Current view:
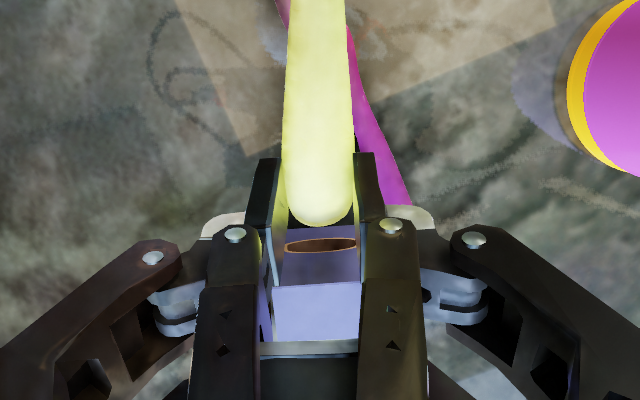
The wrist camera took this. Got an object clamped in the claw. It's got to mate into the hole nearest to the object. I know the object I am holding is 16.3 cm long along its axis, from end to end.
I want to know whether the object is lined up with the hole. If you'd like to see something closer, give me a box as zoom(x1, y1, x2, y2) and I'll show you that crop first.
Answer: zoom(160, 0, 540, 380)
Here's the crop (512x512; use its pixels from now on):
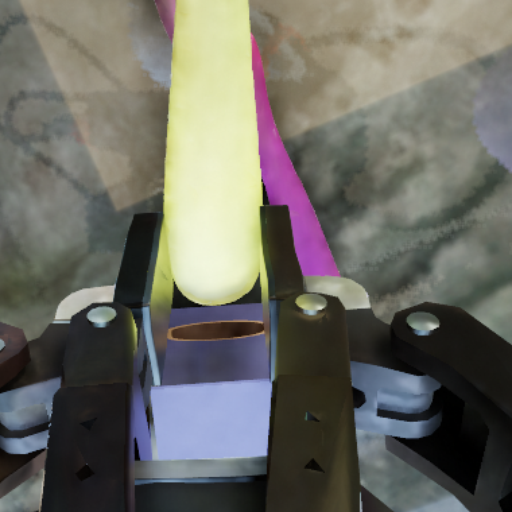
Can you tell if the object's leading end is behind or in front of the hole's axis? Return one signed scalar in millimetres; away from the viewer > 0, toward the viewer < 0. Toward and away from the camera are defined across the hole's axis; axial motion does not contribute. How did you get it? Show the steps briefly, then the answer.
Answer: Leading end at (216, 303), hole at (217, 330)
Gap along the axis ≈ 10.5 mm
Pushed straight in, it lands at (217, 332)
Its miss has a component of 1.9 px toward the viewer
Scale that way ≈ 2.91 px/mm
Offset = 1.9 / 2.91 = 0.7 mm
Answer: -0.7
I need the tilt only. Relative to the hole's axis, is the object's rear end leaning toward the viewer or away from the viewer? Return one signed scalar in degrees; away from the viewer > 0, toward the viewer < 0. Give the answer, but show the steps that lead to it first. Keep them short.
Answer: Leading end at (216, 303)
50 mm back along its center line: (208, 108)
If it were straight, that would be at (213, 128)
The difference has a component of 23.2 px away from the viewer
At about 2.61 px/mm, that's 23.2 / 2.61 = 8.9 mm
Its rear end leans asin(8.9 / 50) = 10° that way, so its leading end points toward the viewer
Answer: +10
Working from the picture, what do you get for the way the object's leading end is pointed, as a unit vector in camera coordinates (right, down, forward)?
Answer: [0.03, 0.84, 0.54]
